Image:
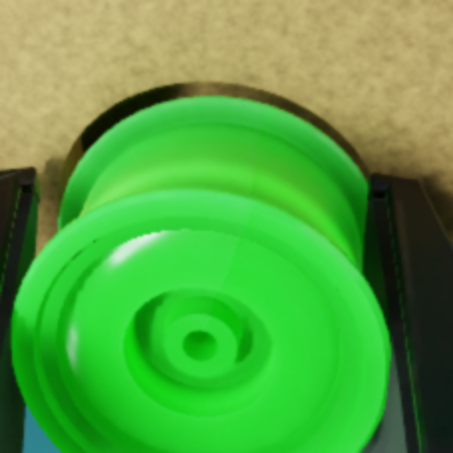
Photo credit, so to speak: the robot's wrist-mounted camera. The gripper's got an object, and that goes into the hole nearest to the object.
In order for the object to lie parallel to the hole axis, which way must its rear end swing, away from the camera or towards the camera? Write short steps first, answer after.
Leading end at [219, 243]
20 mm back along its center line: [197, 359]
If it were straight, that would be at [195, 389]
The difference has a component of 27.2 px towards the camera
At about 7.99 px/mm, that's 27.2 / 7.99 = 3.4 mm
Its rear end leans asin(3.4 / 20) = 10° that way, so its leading end points away from the camera
Final answer: away
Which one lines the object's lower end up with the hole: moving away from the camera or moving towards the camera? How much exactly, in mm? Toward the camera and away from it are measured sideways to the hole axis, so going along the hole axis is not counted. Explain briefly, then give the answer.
Leading end at [219, 243], hole at [217, 218]
Gap along the axis ≈ 3.6 mm
Pushed straight in, it lands at [223, 221]
Its miss has a component of 1.7 px away from the camera
Scale that way ≈ 7.32 px/mm
Offset = 1.7 / 7.32 = 0.2 mm
Final answer: towards, 0.2 mm
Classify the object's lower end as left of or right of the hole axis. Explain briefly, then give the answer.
Leading end at [219, 243], hole at [217, 218]
Gap along the axis ≈ 3.6 mm
Pushed straight in, it lands at [223, 221]
Its miss has a component of 7.0 px right
Scale that way ≈ 9.43 px/mm
Offset = 7.0 / 9.43 = 0.7 mm
Final answer: right
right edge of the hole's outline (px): [379, 247]
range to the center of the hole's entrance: 13.1 cm
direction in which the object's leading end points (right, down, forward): [0.13, -0.35, 0.93]
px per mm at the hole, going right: 9.4
